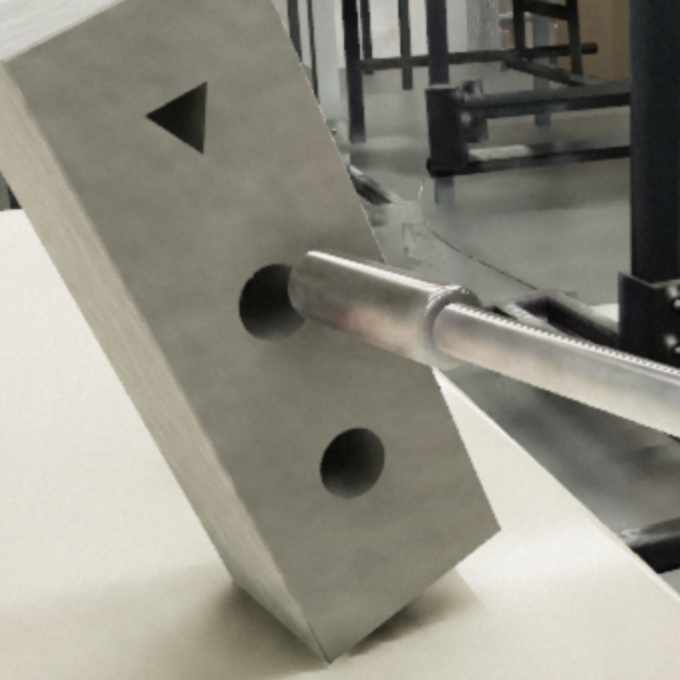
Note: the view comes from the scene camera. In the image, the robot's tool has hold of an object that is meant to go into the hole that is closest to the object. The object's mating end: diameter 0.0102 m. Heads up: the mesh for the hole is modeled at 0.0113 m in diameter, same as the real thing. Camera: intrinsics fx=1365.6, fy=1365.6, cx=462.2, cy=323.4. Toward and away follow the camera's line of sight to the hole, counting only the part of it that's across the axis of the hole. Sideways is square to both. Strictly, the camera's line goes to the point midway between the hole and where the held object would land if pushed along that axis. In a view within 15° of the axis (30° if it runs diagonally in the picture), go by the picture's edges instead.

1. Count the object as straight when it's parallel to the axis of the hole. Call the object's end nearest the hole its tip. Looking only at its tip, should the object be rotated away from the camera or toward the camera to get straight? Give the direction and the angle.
Toward the camera, 2°
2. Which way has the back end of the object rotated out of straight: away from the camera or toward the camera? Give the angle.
Toward the camera, 2°
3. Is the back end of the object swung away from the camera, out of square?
No
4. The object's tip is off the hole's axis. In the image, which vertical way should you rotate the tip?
Up
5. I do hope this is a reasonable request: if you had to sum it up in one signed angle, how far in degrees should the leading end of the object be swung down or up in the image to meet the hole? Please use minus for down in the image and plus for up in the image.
+2°
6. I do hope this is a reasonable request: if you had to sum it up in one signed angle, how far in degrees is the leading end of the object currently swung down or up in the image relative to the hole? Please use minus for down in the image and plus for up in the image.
-2°
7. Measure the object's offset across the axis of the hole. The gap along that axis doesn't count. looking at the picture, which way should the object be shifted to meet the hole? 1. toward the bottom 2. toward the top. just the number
1
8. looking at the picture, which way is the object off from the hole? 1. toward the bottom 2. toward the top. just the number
2
